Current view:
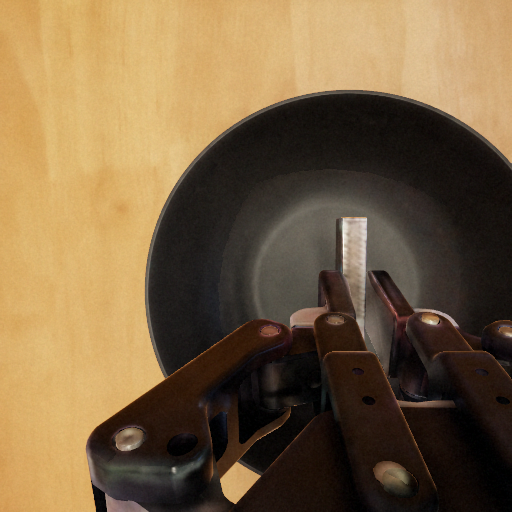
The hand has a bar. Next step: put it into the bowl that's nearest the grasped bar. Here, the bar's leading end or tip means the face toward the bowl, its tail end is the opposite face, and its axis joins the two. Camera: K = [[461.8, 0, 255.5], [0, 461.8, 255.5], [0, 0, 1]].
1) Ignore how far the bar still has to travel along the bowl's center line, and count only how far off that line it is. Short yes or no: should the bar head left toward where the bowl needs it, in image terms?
Yes
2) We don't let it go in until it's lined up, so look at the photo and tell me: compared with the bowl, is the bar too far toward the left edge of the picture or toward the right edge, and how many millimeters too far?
Toward the right edge, 1.3 mm
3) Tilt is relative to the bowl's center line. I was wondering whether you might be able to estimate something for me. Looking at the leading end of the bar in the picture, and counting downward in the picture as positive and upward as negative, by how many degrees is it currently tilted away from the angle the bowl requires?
-5°
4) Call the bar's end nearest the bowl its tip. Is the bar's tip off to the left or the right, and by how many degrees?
The left, 7°
